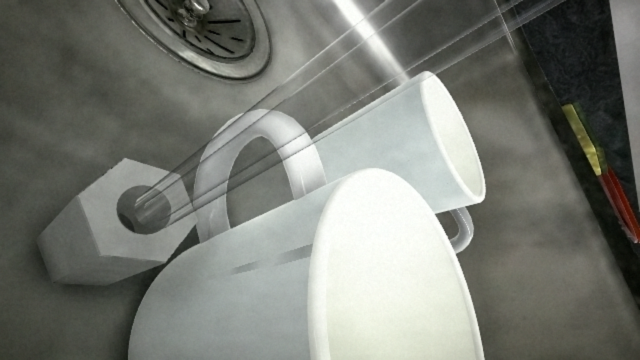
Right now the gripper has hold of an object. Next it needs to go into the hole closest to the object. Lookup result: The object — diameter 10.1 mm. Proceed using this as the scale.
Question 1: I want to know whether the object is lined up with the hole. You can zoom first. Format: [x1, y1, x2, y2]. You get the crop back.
[100, 160, 270, 330]
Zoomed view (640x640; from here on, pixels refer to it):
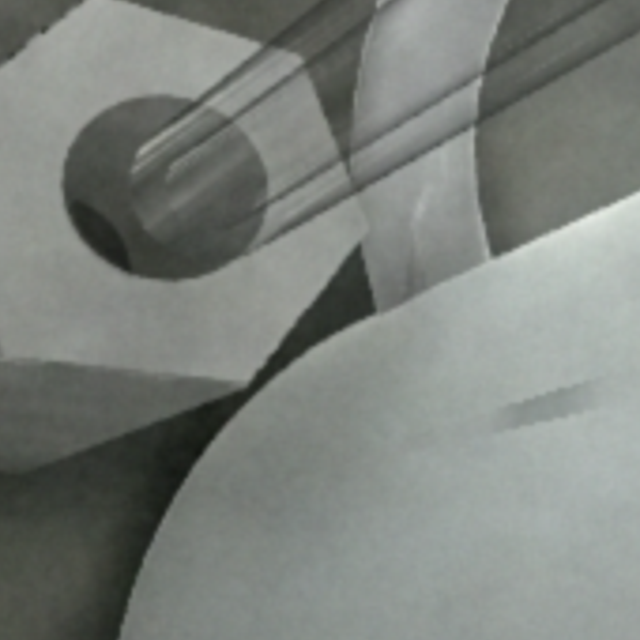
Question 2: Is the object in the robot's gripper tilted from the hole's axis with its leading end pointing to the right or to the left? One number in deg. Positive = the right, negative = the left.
+1
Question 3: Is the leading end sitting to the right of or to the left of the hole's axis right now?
right
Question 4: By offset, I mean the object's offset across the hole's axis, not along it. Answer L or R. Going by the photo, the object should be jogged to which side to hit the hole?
L
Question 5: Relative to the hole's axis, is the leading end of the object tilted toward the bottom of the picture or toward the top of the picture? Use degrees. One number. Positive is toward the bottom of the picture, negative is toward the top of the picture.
+1
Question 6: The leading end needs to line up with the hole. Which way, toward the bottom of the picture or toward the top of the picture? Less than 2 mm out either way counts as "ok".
ok
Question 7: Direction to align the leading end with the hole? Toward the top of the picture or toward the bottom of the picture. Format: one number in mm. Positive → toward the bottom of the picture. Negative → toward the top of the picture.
-0.1
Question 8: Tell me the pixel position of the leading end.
[212, 188]
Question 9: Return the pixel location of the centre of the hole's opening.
[171, 186]
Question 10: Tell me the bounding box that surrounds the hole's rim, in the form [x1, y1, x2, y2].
[62, 95, 268, 280]
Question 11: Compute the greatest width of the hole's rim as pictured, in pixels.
208 px
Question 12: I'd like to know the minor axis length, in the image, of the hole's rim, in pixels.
184 px
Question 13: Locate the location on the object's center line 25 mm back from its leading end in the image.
[405, 58]
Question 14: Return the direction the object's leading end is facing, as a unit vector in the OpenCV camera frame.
[-0.73, 0.34, 0.59]
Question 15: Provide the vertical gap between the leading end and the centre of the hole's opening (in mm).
2.0 mm
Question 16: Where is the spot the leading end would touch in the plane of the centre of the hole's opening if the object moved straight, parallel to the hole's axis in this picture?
[200, 195]
